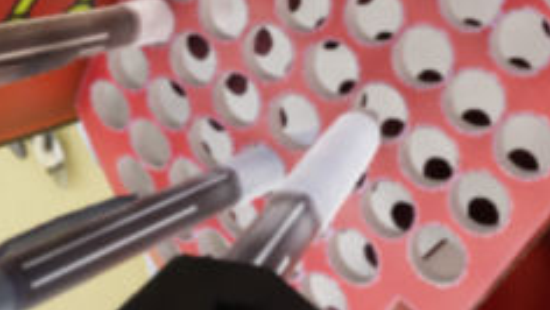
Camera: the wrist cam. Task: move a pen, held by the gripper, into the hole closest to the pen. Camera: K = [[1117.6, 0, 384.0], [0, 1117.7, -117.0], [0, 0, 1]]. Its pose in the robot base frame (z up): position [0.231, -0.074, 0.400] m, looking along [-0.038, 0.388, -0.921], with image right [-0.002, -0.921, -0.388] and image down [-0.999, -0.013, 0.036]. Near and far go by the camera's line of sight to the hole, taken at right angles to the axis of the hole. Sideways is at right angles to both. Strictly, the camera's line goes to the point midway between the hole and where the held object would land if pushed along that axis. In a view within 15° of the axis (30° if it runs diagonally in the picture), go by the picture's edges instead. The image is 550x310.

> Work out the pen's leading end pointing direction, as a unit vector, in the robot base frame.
[0.06, 0.18, -0.98]
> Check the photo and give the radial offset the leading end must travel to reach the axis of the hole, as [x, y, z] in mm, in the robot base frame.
[-0.2, 0.0, 0.0]
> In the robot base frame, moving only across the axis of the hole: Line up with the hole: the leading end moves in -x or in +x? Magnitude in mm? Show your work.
Move down in the image ≈ 0.2 mm, along [-0.85, -0.53, 0.00]
Move away from the camera ≈ 0.1 mm, along [-0.53, 0.85, 0.00]
x: 0.2 × -0.85 + 0.1 × -0.53 = -0.2 mm
So: -x, 0.2 mm
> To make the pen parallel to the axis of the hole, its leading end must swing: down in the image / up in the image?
Down
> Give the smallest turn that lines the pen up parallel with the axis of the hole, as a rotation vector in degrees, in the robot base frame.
[-10, 4, 0]
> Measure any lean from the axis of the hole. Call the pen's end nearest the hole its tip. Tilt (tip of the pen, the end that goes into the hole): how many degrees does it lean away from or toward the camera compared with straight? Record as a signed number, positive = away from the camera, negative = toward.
7°
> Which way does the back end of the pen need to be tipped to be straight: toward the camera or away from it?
The back end needs to be tipped away from the camera.
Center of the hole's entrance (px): (379, 112)
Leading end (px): (370, 116)
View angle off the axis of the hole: 27°
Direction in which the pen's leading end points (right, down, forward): [0.22, -0.10, 0.97]
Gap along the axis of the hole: 4.4 mm
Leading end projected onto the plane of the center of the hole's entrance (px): (378, 111)
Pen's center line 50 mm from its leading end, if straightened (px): (257, 180)
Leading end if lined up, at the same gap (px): (371, 117)
